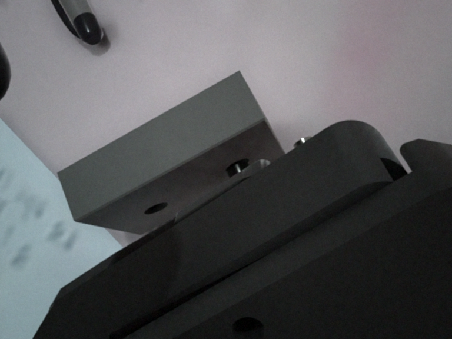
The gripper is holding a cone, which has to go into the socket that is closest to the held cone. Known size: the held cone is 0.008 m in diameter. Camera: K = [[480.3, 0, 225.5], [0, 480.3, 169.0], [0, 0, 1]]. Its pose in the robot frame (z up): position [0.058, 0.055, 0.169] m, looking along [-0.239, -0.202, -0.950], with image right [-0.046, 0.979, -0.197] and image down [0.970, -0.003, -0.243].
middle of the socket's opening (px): (237, 165)
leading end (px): (237, 168)
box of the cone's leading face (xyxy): [227, 161, 248, 174]
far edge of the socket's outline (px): (239, 168)
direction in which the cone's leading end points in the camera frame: [-0.40, -0.82, 0.41]
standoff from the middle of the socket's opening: 0 mm
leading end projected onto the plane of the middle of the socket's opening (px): (237, 167)
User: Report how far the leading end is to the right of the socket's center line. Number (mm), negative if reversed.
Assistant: 0
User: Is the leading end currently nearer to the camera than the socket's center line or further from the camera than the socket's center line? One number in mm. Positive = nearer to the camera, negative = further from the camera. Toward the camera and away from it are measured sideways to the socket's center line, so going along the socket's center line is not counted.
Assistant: -2
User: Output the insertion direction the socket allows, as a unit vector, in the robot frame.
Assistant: [-0.89, -0.46, 0.00]
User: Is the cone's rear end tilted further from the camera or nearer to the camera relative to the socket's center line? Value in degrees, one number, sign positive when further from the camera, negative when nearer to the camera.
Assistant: -6
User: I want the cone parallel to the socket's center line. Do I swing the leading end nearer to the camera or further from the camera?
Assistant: nearer
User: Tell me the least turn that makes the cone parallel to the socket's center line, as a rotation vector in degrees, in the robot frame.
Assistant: [-3, 6, -1]
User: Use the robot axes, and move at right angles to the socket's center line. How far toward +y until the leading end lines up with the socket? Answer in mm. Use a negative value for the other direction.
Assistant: 0
